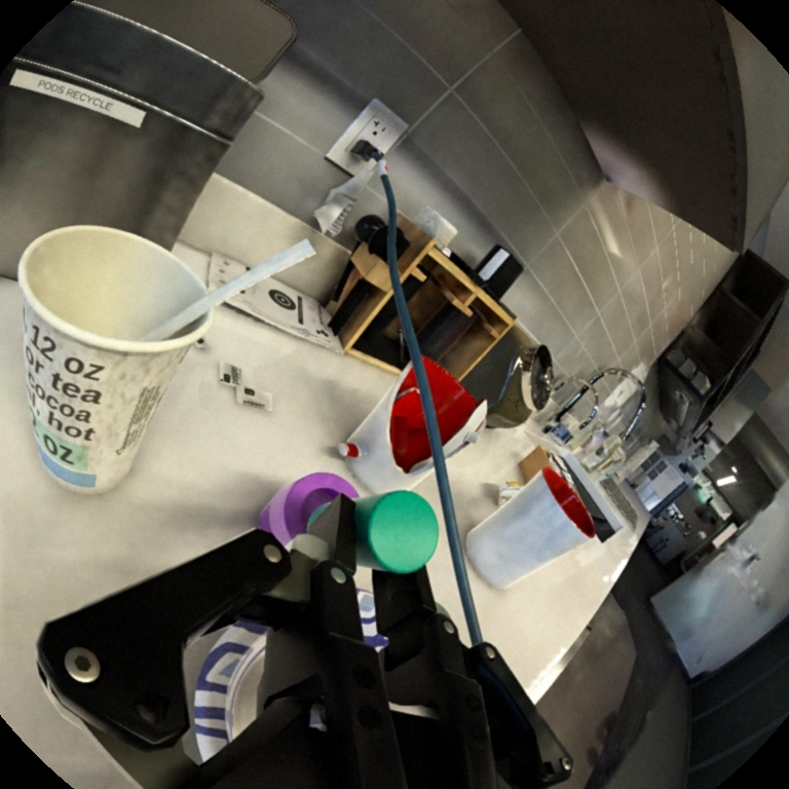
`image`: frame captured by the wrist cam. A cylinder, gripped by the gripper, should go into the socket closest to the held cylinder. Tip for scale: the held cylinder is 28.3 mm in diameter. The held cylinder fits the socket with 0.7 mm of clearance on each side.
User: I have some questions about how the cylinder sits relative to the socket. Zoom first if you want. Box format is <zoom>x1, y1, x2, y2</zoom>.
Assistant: <zoom>260, 400, 470, 610</zoom>
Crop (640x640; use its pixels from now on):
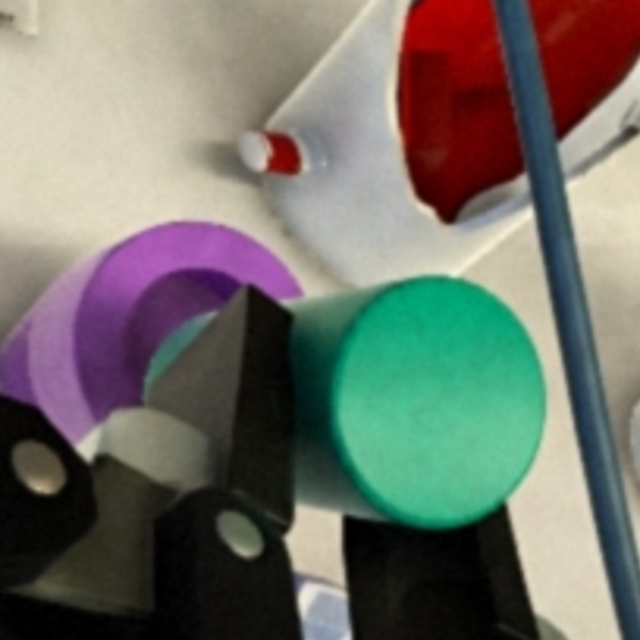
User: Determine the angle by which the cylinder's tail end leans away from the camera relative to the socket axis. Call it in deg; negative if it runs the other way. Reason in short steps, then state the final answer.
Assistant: Leading end at (228, 399)
50 mm back along its center line: (395, 402)
If it were straight, that would be at (393, 392)
The difference has a component of 1.3 px further from the camera
At about 7.44 px/mm, that's 1.3 / 7.44 = 0.2 mm
Its tail end leans asin(0.2 / 50) = 0° that way
Final answer: 0
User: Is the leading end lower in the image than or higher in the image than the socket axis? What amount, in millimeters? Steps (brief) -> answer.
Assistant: Leading end at (228, 399), socket at (201, 349)
Gap along the axis ≈ 21.4 mm
Pushed straight in, it lands at (181, 400)
Its miss has a component of 49.5 px toward the bottom of the picture
Scale that way ≈ 5.6 px/mm
Offset = 49.5 / 5.6 = 8.8 mm
Final answer: Lower, 8.8 mm
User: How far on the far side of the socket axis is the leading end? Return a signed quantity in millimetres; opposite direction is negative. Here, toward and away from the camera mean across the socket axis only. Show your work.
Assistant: Leading end at (228, 399), socket at (201, 349)
Gap along the axis ≈ 21.4 mm
Pushed straight in, it lands at (181, 400)
Its miss has a component of 25.8 px nearer to the camera
Scale that way ≈ 5.33 px/mm
Offset = 25.8 / 5.33 = 4.8 mm
Final answer: -4.8
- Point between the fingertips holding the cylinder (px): (324, 416)
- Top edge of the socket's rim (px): (193, 267)
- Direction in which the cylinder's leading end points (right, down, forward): [-0.53, 0.33, 0.78]
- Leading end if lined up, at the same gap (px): (250, 342)
